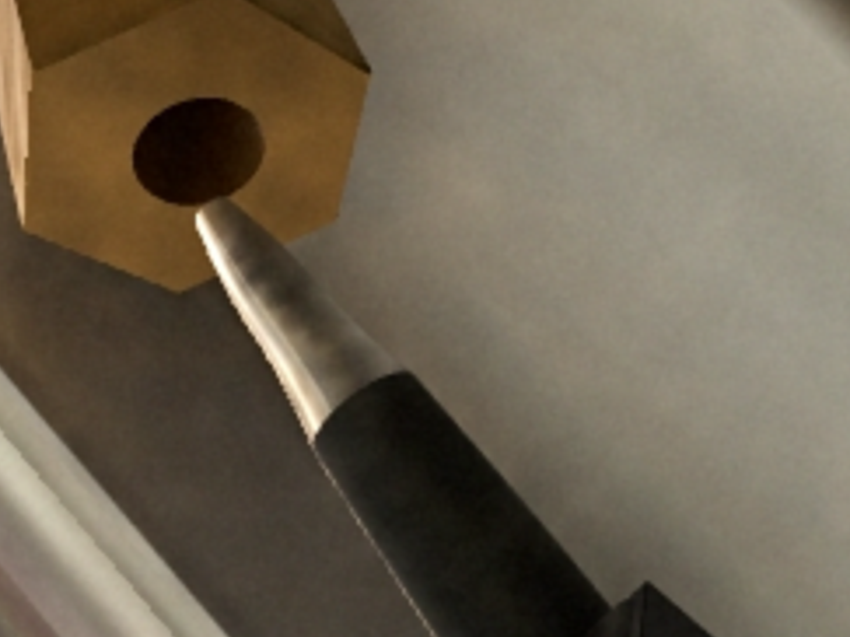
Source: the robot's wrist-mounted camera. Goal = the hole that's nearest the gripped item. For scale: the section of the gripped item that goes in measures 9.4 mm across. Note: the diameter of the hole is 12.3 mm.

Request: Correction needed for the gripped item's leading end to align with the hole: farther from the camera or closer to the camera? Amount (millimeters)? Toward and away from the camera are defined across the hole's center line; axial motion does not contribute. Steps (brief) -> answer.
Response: Leading end at [211, 209], hole at [199, 153]
Gap along the axis ≈ 10.3 mm
Pushed straight in, it lands at [186, 139]
Its miss has a component of 17.2 px closer to the camera
Scale that way ≈ 8.62 px/mm
Offset = 17.2 / 8.62 = 2.0 mm
Answer: 2.0 mm farther
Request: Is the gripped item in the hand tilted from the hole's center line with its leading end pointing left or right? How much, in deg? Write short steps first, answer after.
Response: Leading end at [211, 209]
30 mm back along its center line: [410, 474]
If it were straight, that would be at [305, 469]
The difference has a component of 99.7 px right
At about 13.38 px/mm, that's 99.7 / 13.38 = 7.5 mm
Its rear end leans asin(7.5 / 30) = 14° that way, so its leading end points left
Answer: 14° left
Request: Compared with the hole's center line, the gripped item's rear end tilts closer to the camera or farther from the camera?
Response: Farther
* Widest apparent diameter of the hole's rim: 135 px
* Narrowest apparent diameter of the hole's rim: 105 px
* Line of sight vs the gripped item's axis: 59°
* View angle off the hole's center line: 39°
